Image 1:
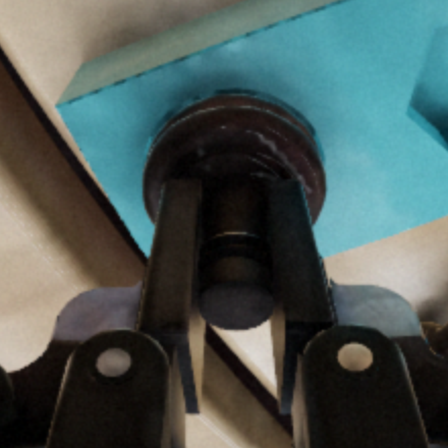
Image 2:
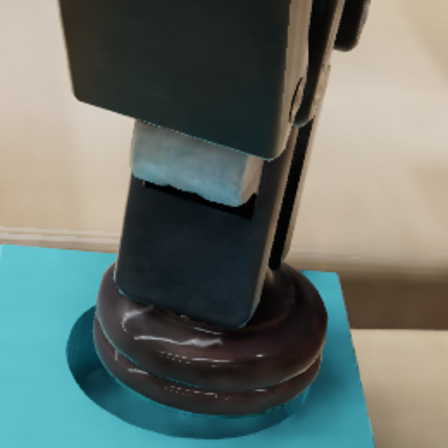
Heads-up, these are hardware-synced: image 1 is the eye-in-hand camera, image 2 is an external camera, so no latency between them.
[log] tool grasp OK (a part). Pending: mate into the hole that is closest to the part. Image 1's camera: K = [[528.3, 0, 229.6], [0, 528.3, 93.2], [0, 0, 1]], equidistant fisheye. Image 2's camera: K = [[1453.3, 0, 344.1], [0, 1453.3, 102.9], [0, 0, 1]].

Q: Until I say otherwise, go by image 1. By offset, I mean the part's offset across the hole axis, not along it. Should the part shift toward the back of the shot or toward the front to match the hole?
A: Toward the back
